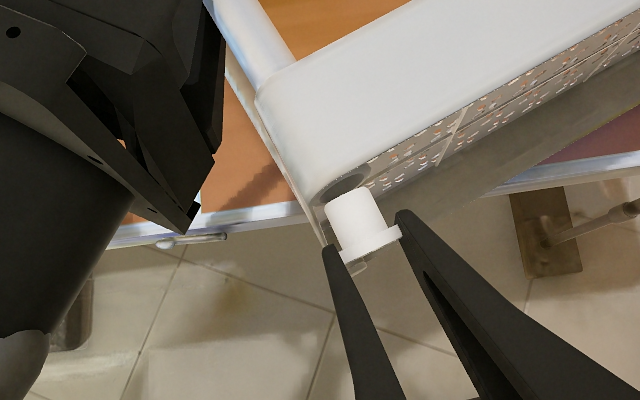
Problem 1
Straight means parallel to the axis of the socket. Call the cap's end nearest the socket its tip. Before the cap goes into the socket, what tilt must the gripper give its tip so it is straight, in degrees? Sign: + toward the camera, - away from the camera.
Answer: -7°
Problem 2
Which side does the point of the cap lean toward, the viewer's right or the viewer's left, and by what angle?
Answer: The viewer's right, 5°
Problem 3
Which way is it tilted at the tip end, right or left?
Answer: right
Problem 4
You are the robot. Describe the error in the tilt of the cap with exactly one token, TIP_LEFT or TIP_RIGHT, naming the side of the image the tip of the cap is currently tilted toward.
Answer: TIP_RIGHT
